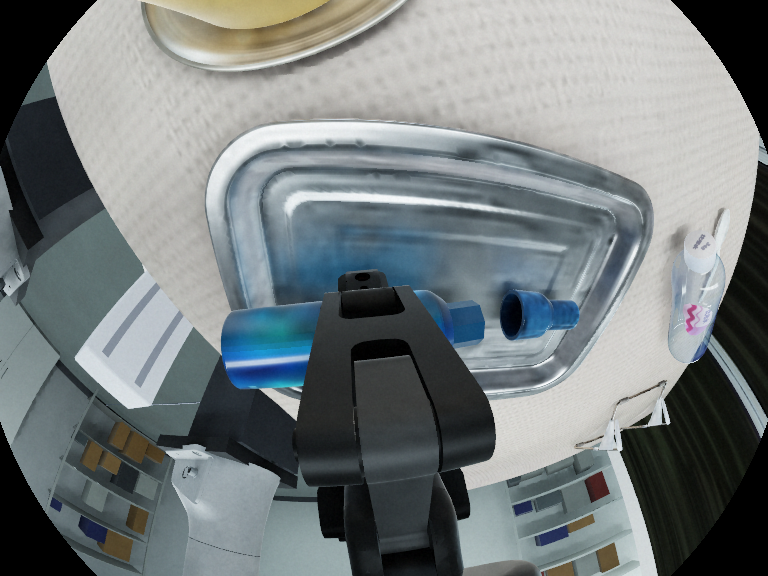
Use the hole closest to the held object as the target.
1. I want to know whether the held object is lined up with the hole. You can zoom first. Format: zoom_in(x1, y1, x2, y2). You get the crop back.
zoom_in(430, 240, 580, 390)
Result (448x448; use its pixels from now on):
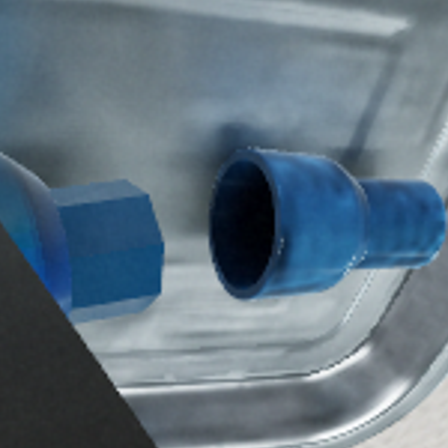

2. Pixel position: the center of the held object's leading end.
(134, 245)

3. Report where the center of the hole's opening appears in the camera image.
(241, 224)

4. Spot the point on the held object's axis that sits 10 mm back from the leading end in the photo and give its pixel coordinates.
(82, 254)

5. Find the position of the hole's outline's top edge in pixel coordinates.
(241, 158)

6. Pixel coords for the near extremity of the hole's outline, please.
(275, 223)

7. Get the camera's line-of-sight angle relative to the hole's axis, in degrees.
60

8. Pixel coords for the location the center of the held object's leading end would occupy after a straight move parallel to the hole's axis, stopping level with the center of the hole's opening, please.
(254, 245)

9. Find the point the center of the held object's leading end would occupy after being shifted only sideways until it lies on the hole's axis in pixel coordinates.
(124, 223)

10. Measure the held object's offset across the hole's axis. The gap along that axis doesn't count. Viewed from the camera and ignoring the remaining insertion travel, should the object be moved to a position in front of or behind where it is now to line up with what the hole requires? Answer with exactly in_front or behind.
behind

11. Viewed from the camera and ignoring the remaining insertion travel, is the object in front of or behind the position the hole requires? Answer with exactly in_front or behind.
in_front

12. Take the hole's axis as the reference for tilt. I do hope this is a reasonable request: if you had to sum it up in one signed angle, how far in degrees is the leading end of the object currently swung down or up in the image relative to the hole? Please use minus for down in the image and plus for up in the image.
+9°

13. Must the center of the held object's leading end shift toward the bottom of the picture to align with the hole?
No

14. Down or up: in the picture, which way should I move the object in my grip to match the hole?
up
